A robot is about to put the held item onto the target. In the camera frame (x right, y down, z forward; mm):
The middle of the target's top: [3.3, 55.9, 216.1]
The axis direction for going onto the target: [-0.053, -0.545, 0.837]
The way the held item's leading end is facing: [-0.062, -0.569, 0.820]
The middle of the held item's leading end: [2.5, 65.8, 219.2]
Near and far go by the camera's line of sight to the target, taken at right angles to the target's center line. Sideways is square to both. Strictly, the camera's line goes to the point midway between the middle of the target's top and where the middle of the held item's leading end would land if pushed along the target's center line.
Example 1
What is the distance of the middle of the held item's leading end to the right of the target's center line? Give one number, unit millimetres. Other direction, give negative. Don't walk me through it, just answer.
-1.7

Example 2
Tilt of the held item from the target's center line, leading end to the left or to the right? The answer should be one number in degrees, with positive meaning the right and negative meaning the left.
-0.4

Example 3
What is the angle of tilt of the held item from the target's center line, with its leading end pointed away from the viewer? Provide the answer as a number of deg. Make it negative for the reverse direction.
-1.7

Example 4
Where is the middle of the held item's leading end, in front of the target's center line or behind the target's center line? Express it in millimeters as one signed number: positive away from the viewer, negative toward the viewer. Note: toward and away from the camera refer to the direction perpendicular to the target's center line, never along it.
9.9
